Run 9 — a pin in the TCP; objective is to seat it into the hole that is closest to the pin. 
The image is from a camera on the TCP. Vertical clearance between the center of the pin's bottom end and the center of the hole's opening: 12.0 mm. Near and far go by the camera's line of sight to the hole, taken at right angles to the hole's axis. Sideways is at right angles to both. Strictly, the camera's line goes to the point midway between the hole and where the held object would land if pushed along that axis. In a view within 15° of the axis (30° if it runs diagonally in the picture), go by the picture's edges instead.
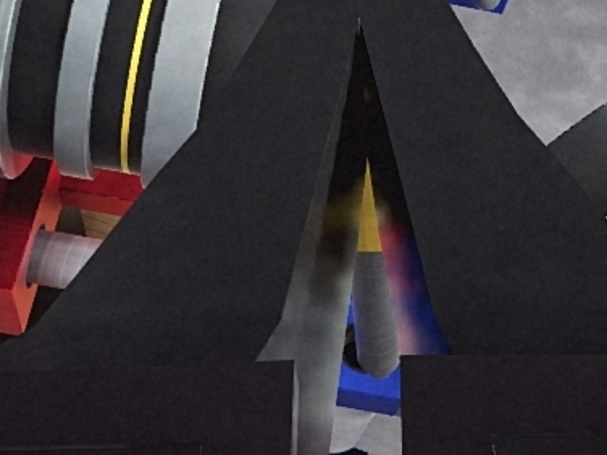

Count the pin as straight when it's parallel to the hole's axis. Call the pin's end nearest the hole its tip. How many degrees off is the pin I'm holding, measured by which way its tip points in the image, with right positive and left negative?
12°
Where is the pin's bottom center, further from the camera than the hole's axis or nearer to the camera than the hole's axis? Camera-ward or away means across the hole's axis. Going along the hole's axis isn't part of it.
nearer
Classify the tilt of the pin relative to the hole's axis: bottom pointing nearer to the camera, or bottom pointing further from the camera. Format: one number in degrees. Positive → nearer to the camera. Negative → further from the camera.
+1
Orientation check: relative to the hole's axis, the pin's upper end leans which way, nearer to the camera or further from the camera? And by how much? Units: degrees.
further, 1°
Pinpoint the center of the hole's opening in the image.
[365, 346]
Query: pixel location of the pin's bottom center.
[379, 367]
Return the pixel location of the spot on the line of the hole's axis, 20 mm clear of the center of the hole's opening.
[383, 305]
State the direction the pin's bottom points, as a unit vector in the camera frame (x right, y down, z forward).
[0.03, 0.65, 0.76]
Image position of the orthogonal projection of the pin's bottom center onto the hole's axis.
[375, 322]
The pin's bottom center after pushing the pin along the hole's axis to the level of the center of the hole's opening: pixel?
[369, 390]
